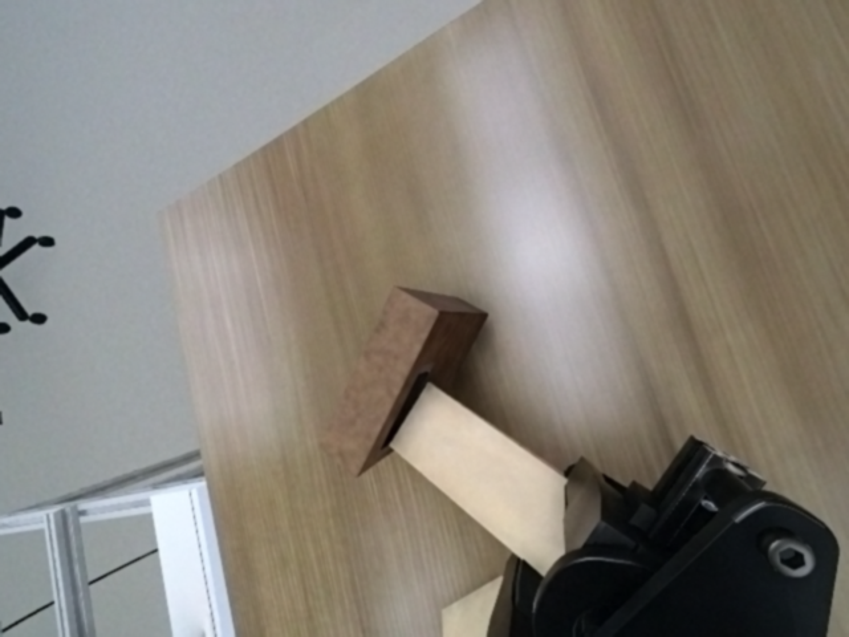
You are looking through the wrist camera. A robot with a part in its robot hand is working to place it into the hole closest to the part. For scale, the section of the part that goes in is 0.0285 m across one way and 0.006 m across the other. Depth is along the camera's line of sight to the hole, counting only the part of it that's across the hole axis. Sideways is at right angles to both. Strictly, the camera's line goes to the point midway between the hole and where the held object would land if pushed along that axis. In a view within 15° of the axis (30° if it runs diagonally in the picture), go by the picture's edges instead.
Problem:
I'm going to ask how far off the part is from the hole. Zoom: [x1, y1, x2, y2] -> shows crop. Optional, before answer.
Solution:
[360, 300, 650, 590]
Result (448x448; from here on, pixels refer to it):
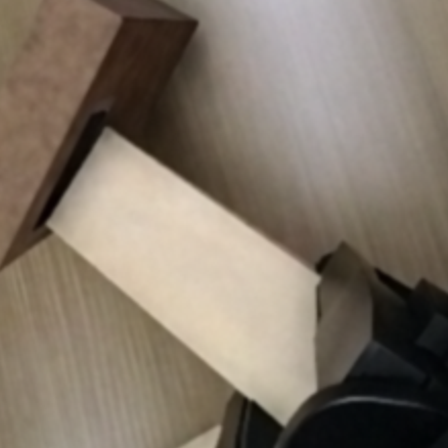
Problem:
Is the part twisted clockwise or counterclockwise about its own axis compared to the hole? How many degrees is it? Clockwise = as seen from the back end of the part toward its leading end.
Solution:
16 deg clockwise
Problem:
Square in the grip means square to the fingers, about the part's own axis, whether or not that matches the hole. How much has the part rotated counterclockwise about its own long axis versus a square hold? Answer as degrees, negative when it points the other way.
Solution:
-16
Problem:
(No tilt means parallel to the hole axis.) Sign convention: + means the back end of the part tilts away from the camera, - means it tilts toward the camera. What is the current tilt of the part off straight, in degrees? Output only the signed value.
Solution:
-3
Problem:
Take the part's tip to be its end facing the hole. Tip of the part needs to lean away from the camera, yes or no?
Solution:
No
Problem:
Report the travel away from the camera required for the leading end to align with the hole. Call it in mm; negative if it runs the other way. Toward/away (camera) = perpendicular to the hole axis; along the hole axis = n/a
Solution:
-5
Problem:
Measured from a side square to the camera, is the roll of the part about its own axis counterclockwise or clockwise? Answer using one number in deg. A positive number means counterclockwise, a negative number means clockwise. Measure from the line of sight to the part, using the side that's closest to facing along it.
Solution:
10
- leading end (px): [76, 173]
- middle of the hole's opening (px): [70, 169]
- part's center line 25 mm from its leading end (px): [157, 234]
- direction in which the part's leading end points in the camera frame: [-0.79, -0.48, 0.39]
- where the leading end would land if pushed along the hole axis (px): [74, 172]
